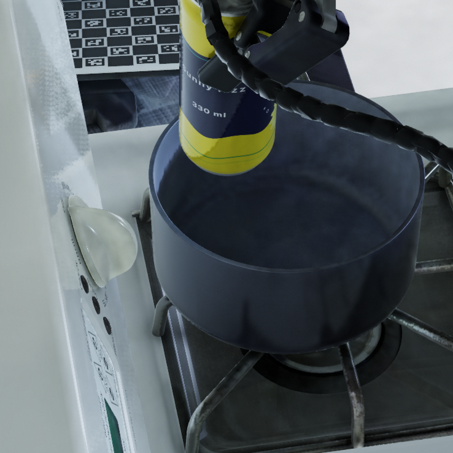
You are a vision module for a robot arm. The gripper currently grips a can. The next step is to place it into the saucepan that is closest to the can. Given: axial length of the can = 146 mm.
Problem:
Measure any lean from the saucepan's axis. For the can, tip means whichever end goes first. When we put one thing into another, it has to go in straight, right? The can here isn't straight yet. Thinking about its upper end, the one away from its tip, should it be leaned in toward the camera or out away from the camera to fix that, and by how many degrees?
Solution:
Out away from the camera, 8 degrees.
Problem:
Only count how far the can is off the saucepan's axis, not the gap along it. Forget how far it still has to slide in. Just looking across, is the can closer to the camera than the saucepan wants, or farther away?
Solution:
farther away
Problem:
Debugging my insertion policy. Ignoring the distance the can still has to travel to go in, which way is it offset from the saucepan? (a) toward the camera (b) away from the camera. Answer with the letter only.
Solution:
b
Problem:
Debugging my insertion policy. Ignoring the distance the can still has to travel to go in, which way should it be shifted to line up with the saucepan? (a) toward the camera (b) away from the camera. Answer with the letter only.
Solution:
a
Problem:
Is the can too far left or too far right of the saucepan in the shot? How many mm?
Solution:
Left, 35.9 mm
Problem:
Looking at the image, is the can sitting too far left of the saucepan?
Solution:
Yes
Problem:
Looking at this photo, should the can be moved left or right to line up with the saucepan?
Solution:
It should be moved right.
